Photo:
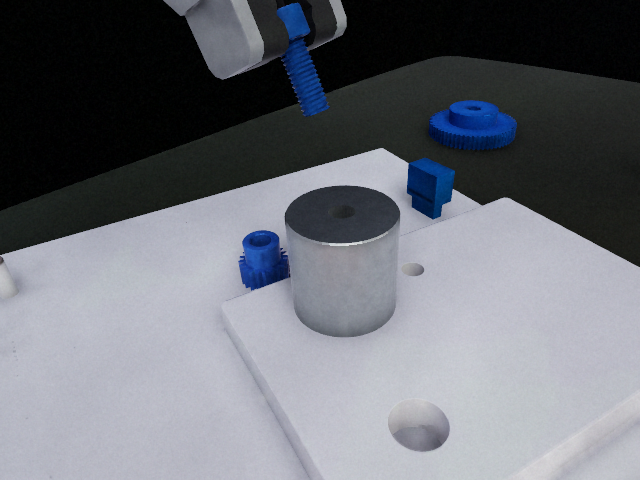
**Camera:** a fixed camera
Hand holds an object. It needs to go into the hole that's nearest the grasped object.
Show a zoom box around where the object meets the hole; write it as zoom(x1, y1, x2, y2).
zoom(170, 20, 450, 300)
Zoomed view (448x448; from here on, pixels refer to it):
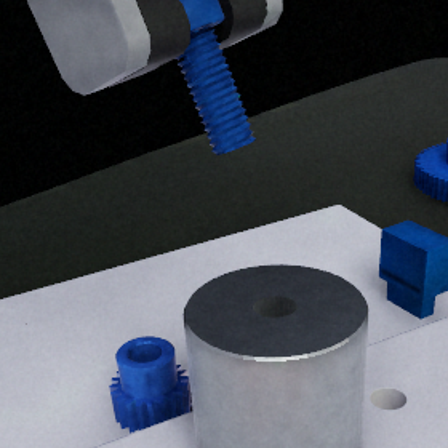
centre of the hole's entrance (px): (275, 306)
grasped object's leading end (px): (235, 148)
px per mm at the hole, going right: 4.8
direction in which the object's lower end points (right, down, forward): [0.38, 0.87, 0.33]
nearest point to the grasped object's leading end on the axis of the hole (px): (270, 136)
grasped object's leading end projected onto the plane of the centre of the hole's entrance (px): (244, 321)
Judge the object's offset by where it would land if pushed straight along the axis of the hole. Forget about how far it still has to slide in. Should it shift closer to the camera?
No
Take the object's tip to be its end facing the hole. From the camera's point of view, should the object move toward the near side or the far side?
Toward the far side.
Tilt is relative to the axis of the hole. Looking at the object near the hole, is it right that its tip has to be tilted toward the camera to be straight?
No
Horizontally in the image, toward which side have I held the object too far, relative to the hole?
The left.
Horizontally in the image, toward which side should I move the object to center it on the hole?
The right.
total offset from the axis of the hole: 8.4 mm
